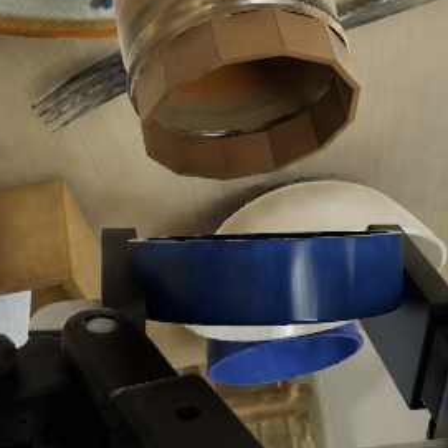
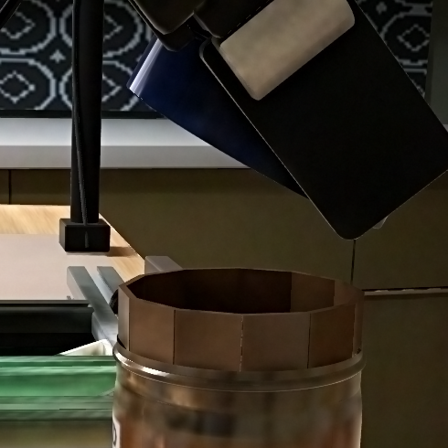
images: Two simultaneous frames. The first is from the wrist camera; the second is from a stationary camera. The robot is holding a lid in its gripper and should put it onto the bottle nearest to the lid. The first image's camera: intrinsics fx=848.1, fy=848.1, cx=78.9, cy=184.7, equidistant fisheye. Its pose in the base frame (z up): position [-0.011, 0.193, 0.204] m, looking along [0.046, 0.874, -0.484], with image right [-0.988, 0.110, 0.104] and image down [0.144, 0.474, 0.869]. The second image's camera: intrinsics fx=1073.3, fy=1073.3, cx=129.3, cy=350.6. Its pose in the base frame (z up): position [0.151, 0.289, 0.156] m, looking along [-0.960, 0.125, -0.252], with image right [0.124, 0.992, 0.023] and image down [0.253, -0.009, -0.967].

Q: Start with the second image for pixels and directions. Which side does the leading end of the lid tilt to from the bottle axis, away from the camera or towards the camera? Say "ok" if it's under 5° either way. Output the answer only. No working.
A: ok
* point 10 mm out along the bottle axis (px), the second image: (243, 232)
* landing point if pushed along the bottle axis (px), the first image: (240, 126)
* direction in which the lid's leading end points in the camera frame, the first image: [-0.03, -1.00, 0.04]
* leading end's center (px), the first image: (265, 235)
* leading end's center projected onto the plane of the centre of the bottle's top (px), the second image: (246, 289)
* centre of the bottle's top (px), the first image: (252, 123)
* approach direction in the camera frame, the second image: [-0.02, 0.97, 0.25]
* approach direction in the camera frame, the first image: [-0.10, -0.87, 0.48]
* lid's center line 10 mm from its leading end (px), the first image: (266, 290)
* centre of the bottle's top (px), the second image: (240, 287)
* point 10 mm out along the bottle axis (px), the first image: (263, 167)
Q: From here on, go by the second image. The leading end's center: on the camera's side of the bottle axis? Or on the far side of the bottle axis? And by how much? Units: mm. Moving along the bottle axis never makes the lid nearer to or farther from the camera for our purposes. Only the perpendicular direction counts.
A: camera's side, 2.2 mm
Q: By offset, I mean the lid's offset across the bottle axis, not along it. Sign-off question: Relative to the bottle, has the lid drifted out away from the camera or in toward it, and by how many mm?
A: In toward the camera, 2.2 mm
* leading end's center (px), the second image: (253, 155)
